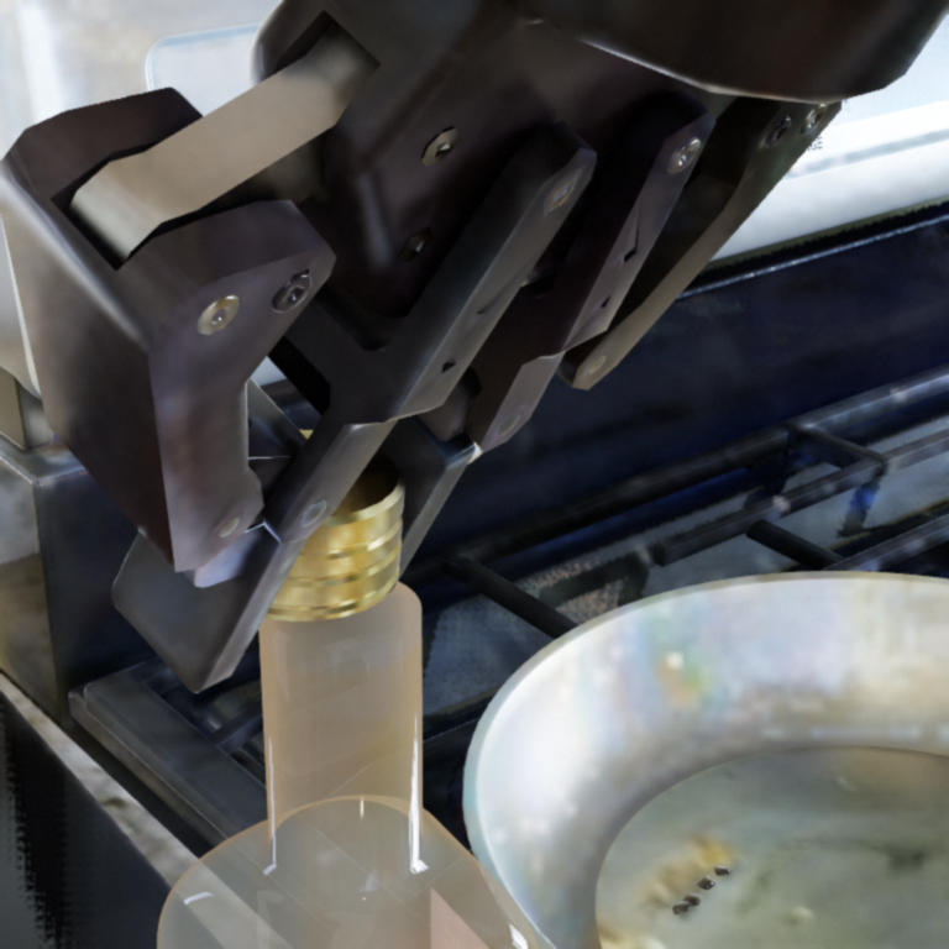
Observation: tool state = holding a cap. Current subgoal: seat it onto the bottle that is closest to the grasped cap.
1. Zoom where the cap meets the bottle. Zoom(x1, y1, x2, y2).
zoom(30, 350, 510, 830)
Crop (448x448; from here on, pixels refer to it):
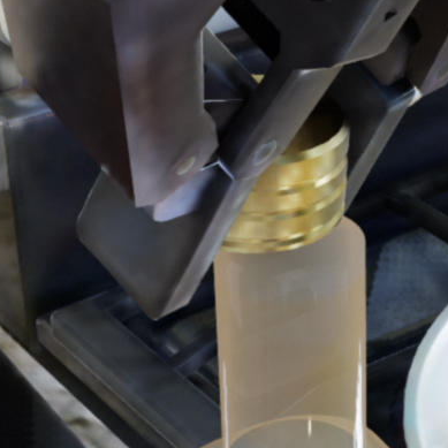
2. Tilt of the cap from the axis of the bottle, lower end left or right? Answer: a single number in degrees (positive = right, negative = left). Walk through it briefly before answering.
Lower end at (249, 204)
10 mm back along its center line: (251, 150)
If it were straight, that would be at (247, 149)
The difference has a component of 4.2 px right
At about 6.26 px/mm, that's 4.2 / 6.26 = 0.7 mm
Its top leans asin(0.7 / 10) = 4° that way, so its lower end points left
Final answer: -4
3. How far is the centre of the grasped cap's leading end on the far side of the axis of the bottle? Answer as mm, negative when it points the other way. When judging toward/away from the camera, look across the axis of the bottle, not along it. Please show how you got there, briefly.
Lower end at (249, 204), bottle at (289, 242)
Gap along the axis ≈ 5.3 mm
Pushed straight on, it lands at (250, 232)
Its miss has a component of 10.7 px away from the camera
Scale that way ≈ 3.02 px/mm
Offset = 10.7 / 3.02 = 3.5 mm
Final answer: 3.5
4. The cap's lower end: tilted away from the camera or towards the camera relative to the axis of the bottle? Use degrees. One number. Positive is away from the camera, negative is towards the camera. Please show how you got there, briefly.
If it were straight, the cap would be seen about 62° from end-on
It's seen about 60° from end-on
Its top leans 62 - 60 = 2° towards the camera, so its lower end points away from the camera
Final answer: 2
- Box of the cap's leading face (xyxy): [153, 159, 344, 254]
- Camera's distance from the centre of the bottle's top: 28.3 cm
